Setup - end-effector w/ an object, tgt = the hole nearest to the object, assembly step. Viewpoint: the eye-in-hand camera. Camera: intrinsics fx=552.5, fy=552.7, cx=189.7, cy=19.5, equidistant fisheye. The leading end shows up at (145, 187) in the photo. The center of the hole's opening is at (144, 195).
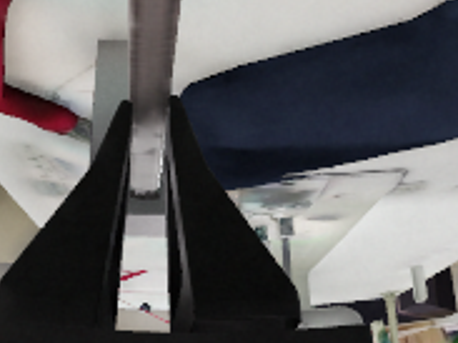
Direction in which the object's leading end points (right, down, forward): [-0.09, 0.59, 0.80]
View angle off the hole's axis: 19.5°
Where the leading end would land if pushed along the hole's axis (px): (145, 199)
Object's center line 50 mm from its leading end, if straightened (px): (145, 135)

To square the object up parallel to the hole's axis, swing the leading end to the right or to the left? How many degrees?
Right, 0.9°

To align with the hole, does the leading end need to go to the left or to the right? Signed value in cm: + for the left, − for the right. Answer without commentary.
0.02

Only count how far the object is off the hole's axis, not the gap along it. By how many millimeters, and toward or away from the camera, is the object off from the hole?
2.2 mm toward the camera.
